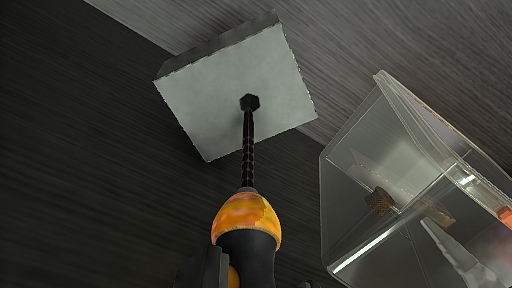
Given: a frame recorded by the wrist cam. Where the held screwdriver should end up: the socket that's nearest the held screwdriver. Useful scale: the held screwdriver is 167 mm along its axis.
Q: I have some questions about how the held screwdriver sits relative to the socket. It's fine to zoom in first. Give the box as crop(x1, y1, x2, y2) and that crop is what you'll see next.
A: crop(190, 60, 290, 160)
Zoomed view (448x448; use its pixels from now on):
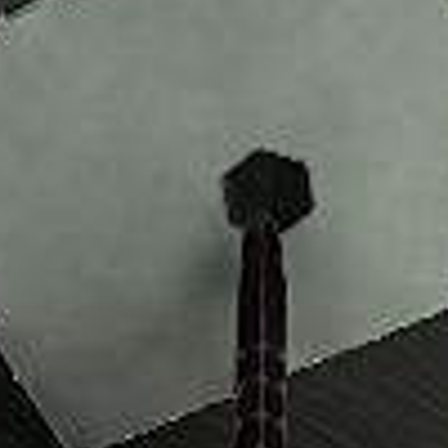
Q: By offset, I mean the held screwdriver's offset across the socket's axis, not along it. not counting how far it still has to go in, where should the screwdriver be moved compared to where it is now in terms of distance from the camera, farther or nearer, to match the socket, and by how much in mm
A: nearer, 2 mm
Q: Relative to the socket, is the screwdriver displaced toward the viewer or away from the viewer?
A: Away from the viewer
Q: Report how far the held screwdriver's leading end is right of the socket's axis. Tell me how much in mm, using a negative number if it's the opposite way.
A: -1
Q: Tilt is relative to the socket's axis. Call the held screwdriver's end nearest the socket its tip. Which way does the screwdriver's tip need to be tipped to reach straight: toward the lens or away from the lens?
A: Away from the lens, by 13°.
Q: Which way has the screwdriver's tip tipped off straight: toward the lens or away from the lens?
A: Toward the lens, by 13°.
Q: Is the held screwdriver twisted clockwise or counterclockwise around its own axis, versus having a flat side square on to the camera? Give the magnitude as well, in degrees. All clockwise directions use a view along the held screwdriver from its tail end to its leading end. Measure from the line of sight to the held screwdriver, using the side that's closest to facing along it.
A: counterclockwise, 13°
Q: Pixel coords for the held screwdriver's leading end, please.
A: (263, 213)
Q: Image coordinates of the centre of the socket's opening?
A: (267, 193)
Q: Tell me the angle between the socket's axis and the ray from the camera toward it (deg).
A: 25°
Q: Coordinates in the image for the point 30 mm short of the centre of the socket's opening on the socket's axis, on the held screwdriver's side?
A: (271, 318)
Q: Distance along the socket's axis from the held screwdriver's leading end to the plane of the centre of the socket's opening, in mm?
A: 2 mm
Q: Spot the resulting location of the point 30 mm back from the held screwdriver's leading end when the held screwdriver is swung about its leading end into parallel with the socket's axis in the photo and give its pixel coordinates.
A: (266, 342)
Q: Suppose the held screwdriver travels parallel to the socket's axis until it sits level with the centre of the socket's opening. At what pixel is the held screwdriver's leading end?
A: (263, 206)
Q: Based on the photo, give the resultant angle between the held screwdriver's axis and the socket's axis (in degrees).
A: 13°
